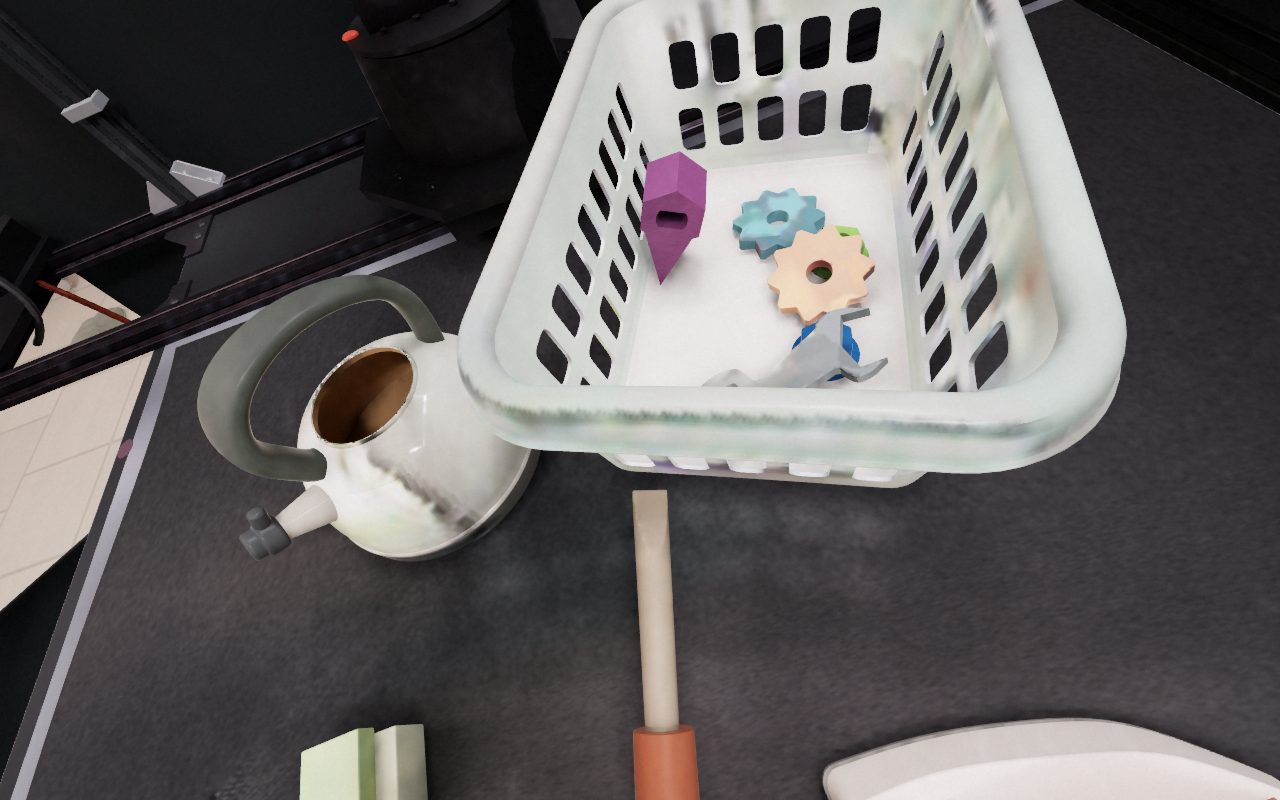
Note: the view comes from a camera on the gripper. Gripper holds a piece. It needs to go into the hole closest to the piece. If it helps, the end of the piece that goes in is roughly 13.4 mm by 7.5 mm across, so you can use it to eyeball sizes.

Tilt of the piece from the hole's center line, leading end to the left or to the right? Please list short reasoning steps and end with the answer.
Leading end at [649, 490]
50 mm back along its center line: [657, 634]
If it were straight, that would be at [638, 633]
The difference has a component of 19.2 px to the right
At about 2.96 px/mm, that's 19.2 / 2.96 = 6.5 mm
Its back end leans asin(6.5 / 50) = 7° that way, so its leading end points to the left
Answer: Left

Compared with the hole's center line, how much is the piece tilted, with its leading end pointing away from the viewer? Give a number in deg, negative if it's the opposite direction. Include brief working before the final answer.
If it were straight, the piece would be seen about 71° from end-on
It's seen about 76° from end-on
Its back end leans 76 - 71 = 5° away from the viewer, so its leading end points toward the viewer
Answer: -5

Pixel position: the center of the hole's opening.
[671, 220]

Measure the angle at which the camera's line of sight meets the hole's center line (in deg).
41

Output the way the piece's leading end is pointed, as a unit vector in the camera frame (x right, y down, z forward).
[-0.05, -0.91, 0.41]

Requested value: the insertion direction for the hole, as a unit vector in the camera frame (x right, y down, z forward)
[0.08, -0.87, 0.49]

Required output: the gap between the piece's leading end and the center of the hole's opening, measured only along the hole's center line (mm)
149.7

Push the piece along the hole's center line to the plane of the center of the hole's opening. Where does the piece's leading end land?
[671, 217]

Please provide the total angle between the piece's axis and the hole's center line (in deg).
9
